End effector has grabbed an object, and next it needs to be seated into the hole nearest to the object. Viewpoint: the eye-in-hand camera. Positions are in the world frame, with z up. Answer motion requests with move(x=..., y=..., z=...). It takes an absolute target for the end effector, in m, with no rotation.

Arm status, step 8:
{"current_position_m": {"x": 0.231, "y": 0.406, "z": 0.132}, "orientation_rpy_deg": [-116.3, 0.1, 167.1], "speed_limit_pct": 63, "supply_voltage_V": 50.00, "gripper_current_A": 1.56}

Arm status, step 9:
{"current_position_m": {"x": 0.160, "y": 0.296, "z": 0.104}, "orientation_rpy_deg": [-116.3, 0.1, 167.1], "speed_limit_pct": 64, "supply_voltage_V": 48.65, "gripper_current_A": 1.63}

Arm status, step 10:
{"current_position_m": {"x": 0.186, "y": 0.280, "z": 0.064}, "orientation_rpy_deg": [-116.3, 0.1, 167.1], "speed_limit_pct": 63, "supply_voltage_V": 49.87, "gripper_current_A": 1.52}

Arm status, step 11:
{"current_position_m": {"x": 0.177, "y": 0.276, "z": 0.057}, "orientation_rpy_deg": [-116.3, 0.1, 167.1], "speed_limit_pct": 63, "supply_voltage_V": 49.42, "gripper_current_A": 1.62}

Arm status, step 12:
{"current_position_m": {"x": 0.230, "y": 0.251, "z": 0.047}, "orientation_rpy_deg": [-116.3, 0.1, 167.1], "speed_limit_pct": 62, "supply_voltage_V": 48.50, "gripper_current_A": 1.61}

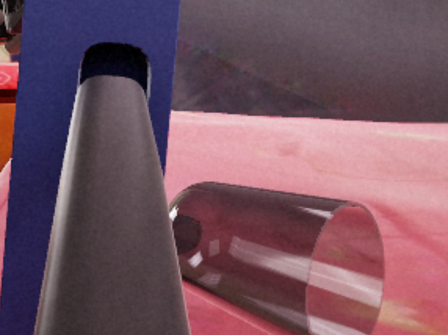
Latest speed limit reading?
62%
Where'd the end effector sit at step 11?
{"x": 0.177, "y": 0.276, "z": 0.057}
